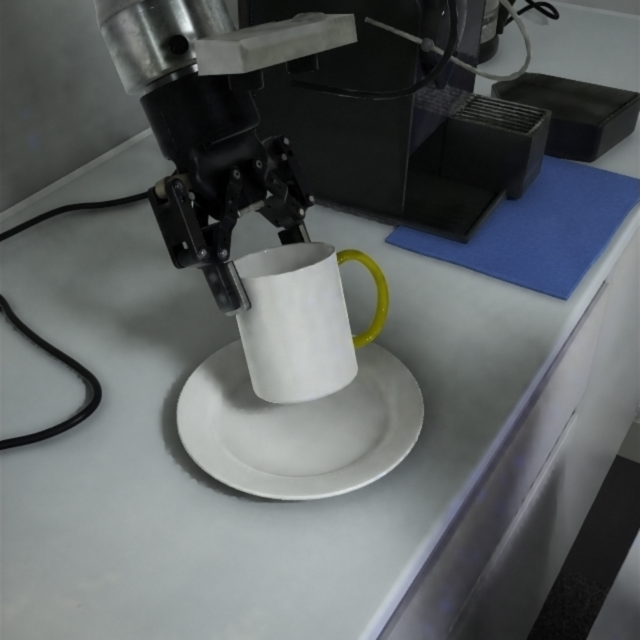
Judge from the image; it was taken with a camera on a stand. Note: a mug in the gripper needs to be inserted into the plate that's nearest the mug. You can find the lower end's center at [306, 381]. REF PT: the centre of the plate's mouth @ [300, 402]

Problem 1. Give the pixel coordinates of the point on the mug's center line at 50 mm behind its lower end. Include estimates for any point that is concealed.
[293, 320]

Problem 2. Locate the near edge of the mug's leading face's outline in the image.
[304, 402]

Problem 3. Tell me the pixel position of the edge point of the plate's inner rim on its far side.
[298, 329]

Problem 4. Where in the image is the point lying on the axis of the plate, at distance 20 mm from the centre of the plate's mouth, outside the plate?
[299, 383]

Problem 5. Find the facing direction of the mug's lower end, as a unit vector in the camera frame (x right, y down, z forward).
[0.19, 0.93, 0.32]

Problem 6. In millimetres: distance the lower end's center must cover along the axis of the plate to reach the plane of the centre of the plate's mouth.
14.7 mm

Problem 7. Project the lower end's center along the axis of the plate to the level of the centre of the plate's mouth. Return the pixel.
[306, 395]

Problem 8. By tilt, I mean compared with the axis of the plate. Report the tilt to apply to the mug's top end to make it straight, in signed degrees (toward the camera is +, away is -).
+19°

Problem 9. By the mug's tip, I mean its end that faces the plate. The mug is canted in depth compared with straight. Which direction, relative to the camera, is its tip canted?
Toward the camera

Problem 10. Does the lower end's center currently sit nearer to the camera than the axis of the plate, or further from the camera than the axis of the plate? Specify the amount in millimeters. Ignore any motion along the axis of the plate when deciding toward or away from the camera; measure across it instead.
Further, 8.1 mm

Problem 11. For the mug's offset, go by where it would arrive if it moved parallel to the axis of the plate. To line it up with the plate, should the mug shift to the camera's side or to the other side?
the camera's side

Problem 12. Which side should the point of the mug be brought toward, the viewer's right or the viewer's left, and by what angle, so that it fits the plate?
The viewer's left, 10°
